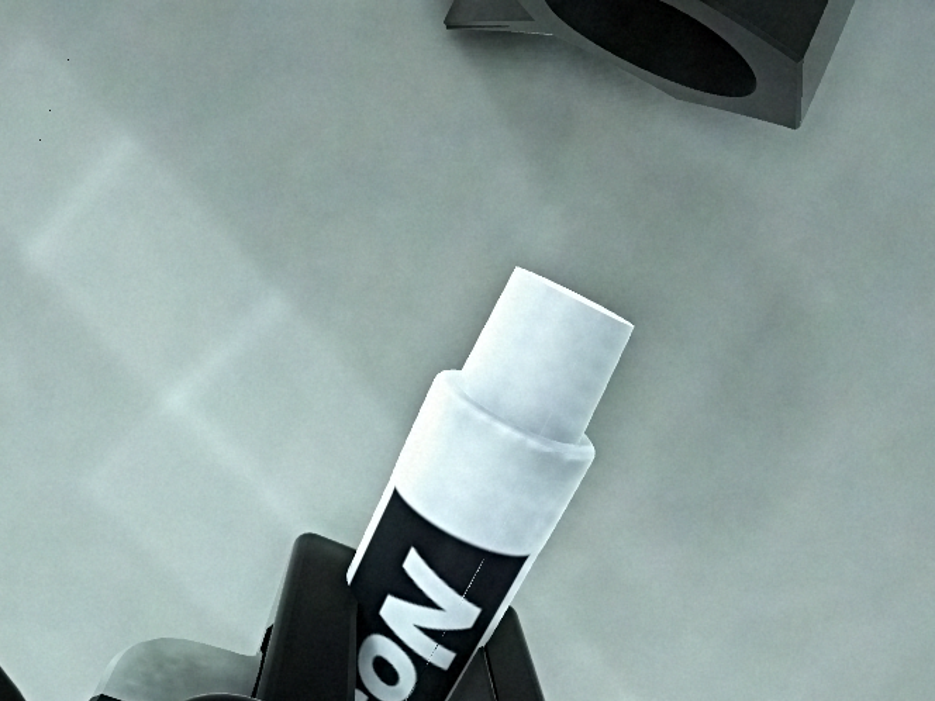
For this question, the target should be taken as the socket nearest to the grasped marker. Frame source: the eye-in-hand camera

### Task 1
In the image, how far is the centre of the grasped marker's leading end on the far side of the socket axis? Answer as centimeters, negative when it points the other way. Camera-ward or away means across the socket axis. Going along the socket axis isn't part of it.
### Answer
-0.4

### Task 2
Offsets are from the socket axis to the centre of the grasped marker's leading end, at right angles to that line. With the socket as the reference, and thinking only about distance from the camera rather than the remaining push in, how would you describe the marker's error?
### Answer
Closer to the camera than the target

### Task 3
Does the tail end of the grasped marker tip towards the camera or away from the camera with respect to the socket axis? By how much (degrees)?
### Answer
0 deg
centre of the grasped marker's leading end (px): (575, 295)
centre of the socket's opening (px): (649, 39)
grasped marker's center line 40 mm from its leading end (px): (404, 631)
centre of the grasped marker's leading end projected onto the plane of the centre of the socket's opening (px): (694, 48)
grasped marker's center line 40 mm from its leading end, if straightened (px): (405, 631)
